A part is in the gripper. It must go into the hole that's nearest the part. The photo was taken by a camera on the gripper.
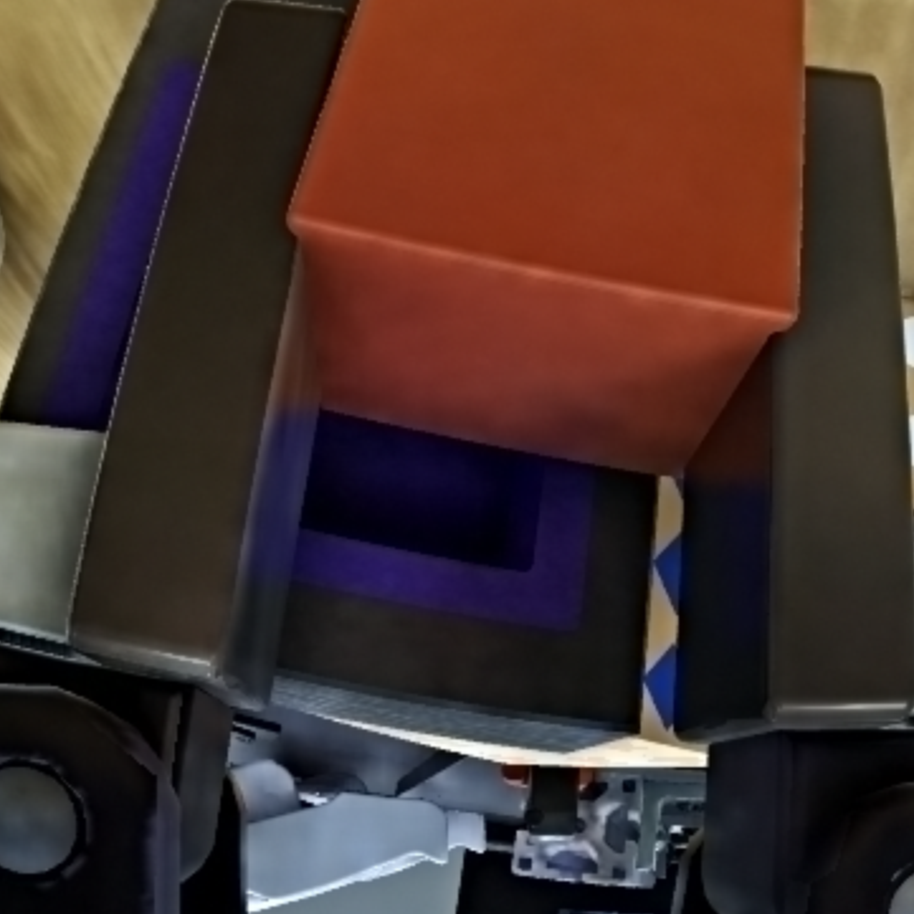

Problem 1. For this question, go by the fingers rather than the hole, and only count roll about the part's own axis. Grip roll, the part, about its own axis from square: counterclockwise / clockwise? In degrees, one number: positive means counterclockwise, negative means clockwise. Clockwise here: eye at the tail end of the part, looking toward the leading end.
-5.3
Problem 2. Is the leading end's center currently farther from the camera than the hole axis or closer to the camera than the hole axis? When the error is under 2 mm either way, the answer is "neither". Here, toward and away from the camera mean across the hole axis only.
Farther
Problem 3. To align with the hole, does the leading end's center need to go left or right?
Left
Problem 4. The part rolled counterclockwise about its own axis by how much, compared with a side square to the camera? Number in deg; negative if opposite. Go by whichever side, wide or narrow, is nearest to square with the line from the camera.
+2.5
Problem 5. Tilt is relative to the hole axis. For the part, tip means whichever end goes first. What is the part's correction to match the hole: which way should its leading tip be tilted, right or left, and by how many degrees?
Left, 7.5 degrees
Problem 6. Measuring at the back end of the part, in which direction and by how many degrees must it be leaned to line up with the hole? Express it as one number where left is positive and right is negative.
-7.5°
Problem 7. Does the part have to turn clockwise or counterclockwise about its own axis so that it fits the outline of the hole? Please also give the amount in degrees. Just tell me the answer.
2.7° counterclockwise
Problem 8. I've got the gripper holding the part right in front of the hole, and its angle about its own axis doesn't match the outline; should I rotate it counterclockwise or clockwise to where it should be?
Rotate it 2.7° counterclockwise.
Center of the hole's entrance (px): (349, 327)
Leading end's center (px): (527, 285)
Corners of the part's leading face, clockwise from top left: (394, 110), (713, 173), (684, 481), (309, 408)
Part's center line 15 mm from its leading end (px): (555, 171)
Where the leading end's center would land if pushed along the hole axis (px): (519, 299)
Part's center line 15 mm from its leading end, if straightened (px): (587, 176)
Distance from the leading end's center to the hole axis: 13 mm
